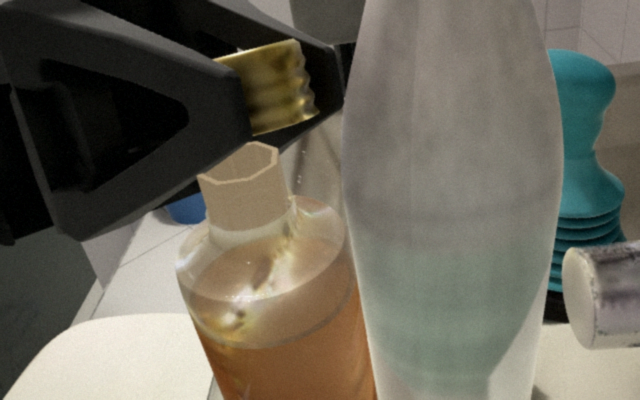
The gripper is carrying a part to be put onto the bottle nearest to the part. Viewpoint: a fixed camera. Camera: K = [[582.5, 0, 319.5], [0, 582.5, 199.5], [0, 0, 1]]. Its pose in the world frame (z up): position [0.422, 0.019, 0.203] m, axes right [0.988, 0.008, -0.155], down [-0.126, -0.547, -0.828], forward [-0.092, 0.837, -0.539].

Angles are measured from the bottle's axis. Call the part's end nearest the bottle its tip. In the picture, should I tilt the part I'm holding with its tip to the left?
Yes
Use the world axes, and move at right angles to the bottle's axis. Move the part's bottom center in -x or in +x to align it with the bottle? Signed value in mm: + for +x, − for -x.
-8.3
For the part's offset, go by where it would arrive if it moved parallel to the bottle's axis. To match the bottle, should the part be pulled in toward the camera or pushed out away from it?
Pulled in
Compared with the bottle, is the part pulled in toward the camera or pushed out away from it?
Pushed out
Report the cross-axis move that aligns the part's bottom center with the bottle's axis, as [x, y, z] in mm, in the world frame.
[-8.3, -3.7, 0.0]
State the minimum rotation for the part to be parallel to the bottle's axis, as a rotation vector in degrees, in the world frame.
[17, 6, 0]
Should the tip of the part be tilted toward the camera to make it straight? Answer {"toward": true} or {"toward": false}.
{"toward": false}
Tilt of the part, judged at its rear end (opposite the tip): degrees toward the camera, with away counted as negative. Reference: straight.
-18°
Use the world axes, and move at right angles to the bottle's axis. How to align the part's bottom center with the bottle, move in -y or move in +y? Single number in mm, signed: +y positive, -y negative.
-3.7
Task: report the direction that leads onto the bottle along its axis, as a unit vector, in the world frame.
[0.00, 0.00, -1.00]
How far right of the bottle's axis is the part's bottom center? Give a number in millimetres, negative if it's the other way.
+8.9
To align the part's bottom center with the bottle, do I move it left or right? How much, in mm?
left, 8.9 mm
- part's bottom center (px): (266, 125)
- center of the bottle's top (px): (238, 161)
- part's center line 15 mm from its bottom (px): (249, 63)
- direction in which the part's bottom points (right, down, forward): [0.24, 0.93, 0.26]
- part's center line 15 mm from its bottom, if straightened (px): (253, 66)
